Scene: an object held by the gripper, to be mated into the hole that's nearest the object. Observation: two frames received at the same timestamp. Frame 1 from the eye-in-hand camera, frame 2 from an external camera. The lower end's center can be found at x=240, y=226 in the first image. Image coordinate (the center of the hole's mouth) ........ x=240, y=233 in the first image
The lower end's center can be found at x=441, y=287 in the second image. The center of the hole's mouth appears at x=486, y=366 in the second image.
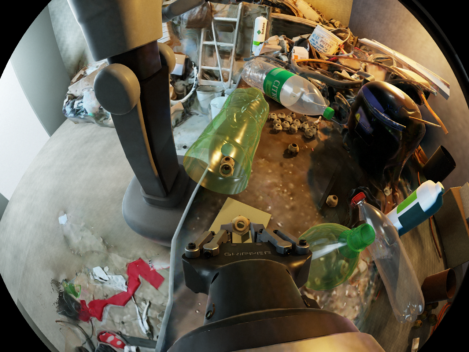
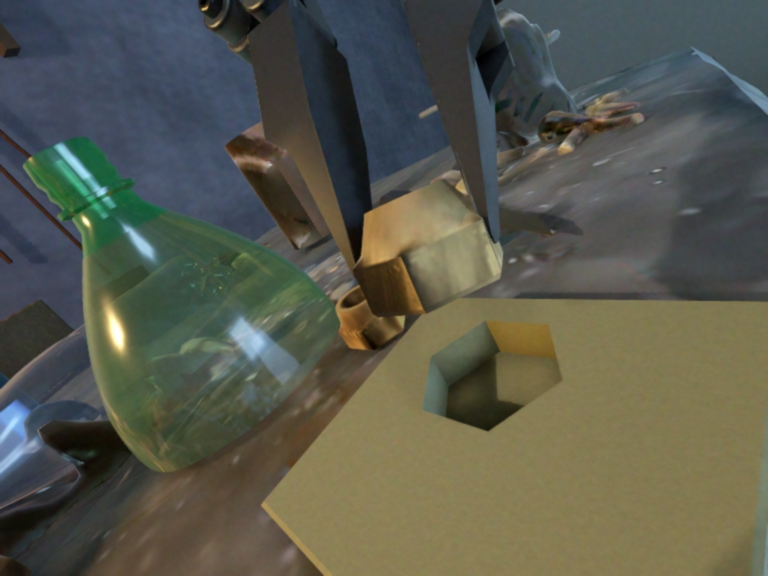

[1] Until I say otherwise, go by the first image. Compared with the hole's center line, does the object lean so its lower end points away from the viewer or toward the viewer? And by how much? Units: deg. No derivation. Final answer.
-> Away, 14.3°
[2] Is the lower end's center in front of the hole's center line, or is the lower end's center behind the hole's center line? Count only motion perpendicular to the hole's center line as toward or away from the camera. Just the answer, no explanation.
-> Behind
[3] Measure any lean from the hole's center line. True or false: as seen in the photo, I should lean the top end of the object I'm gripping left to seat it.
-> True
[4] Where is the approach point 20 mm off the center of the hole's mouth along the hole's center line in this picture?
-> x=240, y=228
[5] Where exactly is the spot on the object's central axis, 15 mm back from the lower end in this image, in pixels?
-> x=240, y=224
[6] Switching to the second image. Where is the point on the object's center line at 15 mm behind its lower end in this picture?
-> x=410, y=213
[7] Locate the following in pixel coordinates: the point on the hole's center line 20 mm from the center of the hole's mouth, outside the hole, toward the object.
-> x=449, y=295
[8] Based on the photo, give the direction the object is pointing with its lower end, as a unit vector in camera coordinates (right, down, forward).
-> [0.40, 0.90, 0.18]
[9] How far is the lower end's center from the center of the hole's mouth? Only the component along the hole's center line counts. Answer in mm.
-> 23.6 mm
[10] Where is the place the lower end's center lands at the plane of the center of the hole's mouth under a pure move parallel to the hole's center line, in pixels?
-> x=487, y=374
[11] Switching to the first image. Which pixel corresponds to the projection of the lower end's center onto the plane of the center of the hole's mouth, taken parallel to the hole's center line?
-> x=239, y=231
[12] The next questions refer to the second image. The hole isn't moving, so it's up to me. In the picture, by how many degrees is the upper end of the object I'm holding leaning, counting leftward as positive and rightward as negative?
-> -5.0°
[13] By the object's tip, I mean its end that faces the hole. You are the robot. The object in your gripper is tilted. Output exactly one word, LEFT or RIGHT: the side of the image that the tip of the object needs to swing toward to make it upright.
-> RIGHT
